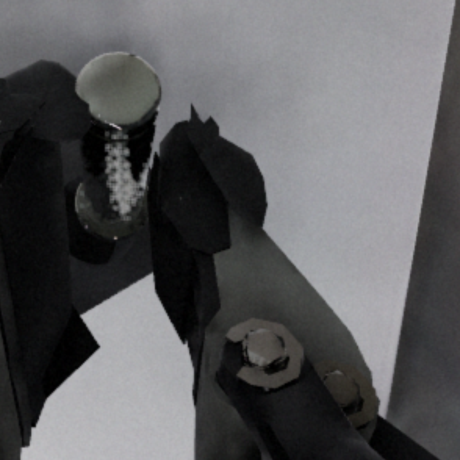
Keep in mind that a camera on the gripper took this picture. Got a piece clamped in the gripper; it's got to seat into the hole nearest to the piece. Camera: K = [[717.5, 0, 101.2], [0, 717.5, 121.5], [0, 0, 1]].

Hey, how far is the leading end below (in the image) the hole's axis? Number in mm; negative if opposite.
-0.2
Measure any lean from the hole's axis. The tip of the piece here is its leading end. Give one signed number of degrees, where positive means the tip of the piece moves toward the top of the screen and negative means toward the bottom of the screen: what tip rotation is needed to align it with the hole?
2
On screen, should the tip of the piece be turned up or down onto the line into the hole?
up
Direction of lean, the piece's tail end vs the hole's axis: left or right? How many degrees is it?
Left, 16°
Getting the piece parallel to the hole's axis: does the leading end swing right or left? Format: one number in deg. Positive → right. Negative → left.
-16
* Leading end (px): (113, 205)
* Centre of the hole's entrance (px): (96, 218)
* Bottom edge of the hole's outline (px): (95, 264)
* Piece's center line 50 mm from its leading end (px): (117, 112)
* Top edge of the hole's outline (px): (96, 174)
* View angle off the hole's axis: 20°
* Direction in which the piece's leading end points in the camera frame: [0.00, 0.38, 0.93]
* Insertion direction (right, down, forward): [-0.28, 0.33, 0.90]
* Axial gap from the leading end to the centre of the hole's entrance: 12.3 mm
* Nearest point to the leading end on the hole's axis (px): (111, 205)
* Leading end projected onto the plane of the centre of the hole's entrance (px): (97, 217)
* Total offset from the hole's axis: 0.4 mm
